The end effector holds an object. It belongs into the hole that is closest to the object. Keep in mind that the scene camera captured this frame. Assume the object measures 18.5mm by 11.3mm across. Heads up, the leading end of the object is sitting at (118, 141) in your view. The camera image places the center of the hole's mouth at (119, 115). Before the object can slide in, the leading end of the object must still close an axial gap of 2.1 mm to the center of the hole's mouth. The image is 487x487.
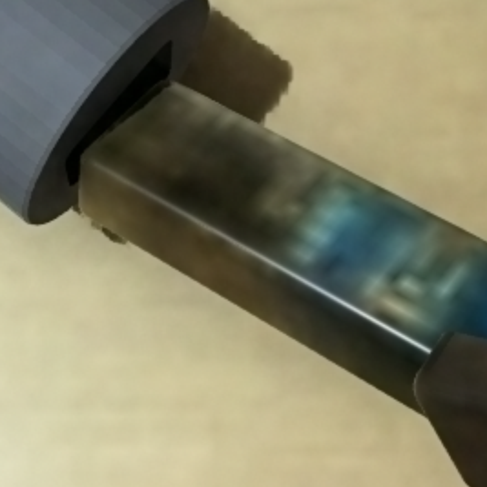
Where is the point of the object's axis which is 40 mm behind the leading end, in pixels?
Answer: (407, 301)
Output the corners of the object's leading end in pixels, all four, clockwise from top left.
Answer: (73, 152), (163, 68), (157, 132), (72, 214)
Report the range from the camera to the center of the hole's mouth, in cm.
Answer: 14.3 cm
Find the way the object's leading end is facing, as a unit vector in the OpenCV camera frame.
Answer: [-0.78, -0.50, 0.39]
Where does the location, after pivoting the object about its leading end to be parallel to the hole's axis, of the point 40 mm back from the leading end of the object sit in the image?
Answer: (377, 346)
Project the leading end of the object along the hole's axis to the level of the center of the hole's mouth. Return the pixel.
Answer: (105, 131)
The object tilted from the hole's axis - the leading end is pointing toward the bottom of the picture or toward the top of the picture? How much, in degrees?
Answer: Down, 9°
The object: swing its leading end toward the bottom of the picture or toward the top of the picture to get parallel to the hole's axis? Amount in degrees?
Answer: Up, 9°
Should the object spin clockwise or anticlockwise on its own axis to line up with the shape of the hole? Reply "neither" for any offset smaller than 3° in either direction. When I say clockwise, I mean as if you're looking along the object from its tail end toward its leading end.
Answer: Anticlockwise
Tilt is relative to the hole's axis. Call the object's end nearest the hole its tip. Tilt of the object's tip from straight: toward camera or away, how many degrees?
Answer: Away, 11°
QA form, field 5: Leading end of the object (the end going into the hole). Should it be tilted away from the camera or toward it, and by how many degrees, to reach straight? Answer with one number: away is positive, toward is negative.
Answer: -11°
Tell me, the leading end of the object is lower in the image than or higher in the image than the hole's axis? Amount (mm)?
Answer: Lower, 2.7 mm
